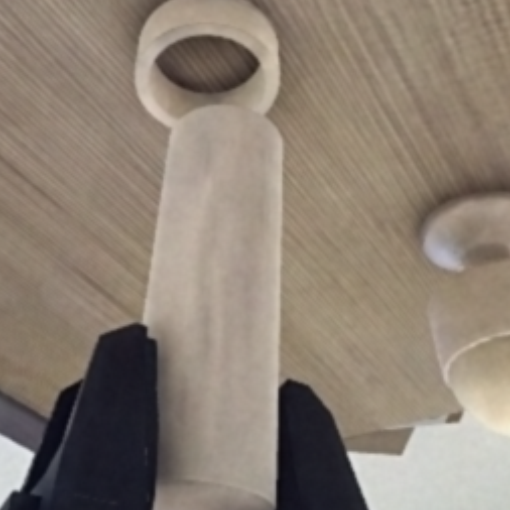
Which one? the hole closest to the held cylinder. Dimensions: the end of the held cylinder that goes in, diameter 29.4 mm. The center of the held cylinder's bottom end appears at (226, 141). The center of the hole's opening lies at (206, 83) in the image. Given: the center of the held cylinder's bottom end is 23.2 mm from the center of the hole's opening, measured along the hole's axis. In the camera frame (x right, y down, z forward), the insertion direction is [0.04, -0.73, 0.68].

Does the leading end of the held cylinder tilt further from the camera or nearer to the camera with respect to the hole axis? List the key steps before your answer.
If it were straight, the held cylinder would be seen about 44° from end-on
It's seen about 49° from end-on
Its tail end leans 49 - 44 = 5° further from the camera, so its leading end points nearer to the camera
So: Nearer
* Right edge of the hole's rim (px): (265, 85)
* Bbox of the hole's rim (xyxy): [149, 35, 265, 126]
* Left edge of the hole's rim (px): (148, 82)
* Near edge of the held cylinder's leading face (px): (227, 102)
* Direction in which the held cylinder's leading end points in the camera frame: [0.09, -0.78, 0.61]
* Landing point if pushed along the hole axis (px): (226, 85)
